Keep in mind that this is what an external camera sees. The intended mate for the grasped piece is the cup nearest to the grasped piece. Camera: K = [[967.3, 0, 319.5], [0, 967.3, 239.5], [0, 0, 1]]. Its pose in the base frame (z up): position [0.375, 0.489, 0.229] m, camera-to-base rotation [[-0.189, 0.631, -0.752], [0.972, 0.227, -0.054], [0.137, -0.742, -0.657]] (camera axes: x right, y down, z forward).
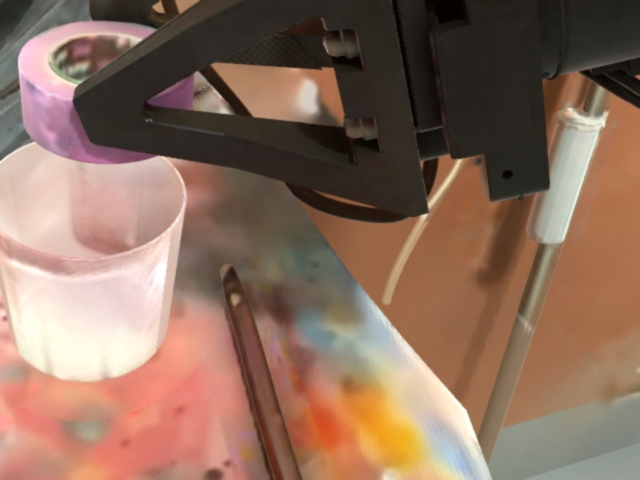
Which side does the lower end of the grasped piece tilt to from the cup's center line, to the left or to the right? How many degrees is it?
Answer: 0.7 degrees right
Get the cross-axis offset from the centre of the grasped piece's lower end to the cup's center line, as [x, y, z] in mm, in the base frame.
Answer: [0.1, -6.6, 0.0]
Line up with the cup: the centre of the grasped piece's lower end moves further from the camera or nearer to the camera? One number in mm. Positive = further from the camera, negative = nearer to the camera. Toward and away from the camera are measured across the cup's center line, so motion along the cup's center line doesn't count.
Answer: +2.3
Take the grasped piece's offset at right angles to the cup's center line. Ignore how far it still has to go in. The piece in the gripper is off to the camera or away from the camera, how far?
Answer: To the camera, 2.3 mm.
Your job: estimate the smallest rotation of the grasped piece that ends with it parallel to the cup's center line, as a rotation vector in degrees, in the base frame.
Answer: [-2, 3, 0]
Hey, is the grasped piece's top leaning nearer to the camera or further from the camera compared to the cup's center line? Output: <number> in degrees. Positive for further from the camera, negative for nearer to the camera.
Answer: +3.1
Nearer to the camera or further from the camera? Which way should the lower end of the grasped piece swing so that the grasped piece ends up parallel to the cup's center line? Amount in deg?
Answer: 3.1 degrees further
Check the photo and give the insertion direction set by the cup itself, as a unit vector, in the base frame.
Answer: [0.00, 0.00, -1.00]
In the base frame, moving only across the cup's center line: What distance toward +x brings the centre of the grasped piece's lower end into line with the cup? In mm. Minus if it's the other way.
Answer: +0.1
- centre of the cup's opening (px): (86, 191)
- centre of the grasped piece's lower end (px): (109, 117)
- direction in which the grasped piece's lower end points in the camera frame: [-0.11, 0.78, 0.62]
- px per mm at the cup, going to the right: 3.7
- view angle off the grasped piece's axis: 58.0 degrees
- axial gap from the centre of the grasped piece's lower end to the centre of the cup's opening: 26.5 mm
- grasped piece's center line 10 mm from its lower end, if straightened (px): (108, 85)
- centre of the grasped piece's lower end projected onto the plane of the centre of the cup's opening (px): (109, 197)
